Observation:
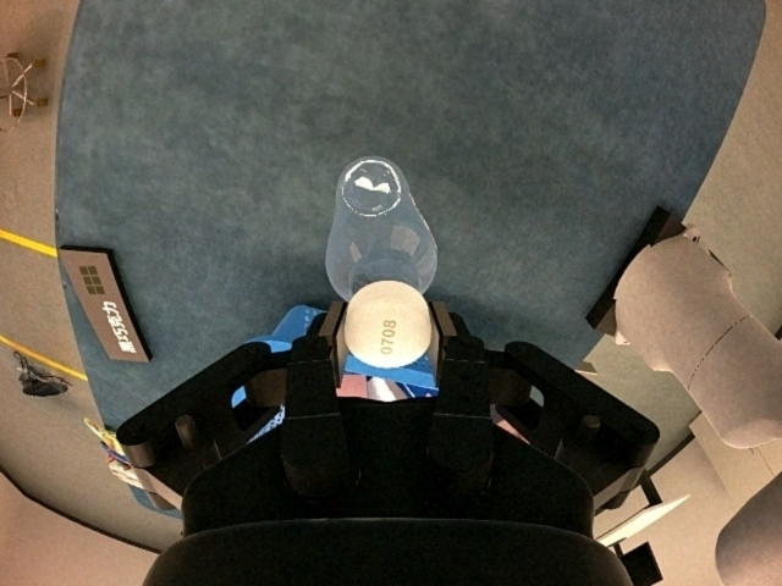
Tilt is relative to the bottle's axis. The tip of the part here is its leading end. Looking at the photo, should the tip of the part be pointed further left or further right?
It should be pointed further left.
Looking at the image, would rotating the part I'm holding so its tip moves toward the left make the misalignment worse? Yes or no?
No
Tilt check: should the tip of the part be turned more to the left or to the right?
left
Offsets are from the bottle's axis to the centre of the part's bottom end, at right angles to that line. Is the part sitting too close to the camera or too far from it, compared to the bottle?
Too far
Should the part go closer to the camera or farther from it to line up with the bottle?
Closer
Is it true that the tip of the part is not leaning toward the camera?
Yes
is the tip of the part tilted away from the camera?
yes
